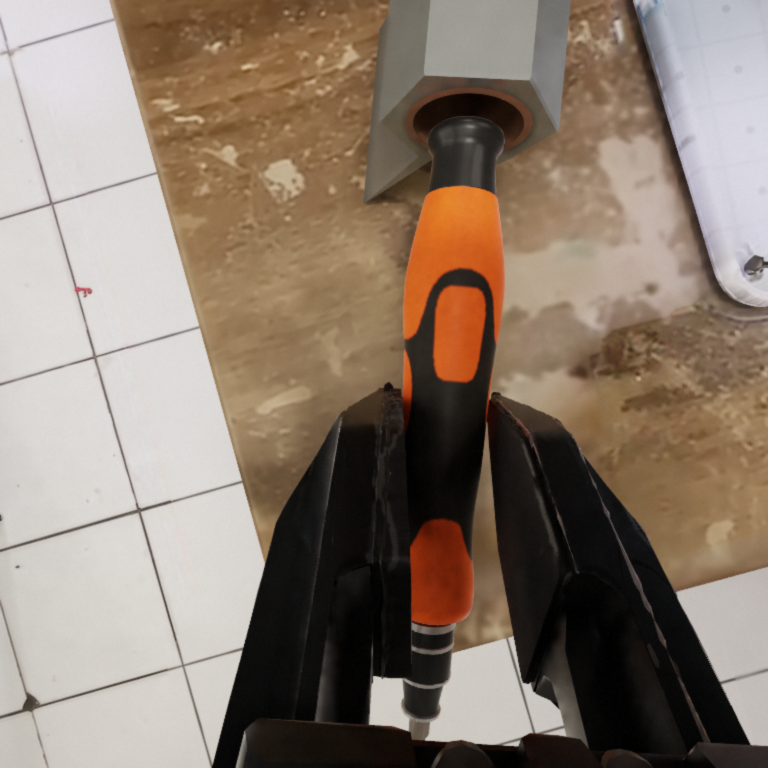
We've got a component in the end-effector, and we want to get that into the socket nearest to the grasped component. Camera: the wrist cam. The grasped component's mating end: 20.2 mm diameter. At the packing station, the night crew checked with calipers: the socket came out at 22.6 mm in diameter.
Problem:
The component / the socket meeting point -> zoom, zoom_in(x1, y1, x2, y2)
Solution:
zoom_in(338, 50, 768, 480)
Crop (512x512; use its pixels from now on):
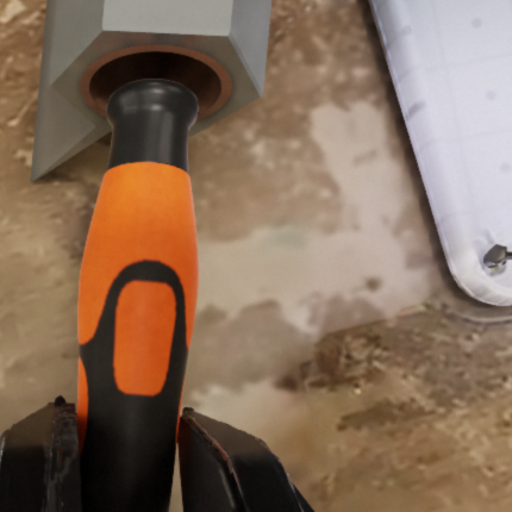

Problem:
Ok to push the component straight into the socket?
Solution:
Yes. It's lined up and straight, so push it straight in.

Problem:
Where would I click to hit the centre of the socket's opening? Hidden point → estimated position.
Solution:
[154, 91]

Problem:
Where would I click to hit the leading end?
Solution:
[152, 96]

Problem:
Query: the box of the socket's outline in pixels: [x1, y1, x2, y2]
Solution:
[89, 51, 221, 123]

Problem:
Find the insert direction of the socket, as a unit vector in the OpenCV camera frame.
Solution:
[0.09, -1.00, 0.00]

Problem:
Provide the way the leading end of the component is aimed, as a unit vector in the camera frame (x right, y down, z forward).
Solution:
[0.08, -1.00, -0.01]

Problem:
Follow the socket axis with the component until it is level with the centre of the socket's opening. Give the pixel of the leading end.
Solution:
[153, 88]

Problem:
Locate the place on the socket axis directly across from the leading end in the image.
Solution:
[153, 99]
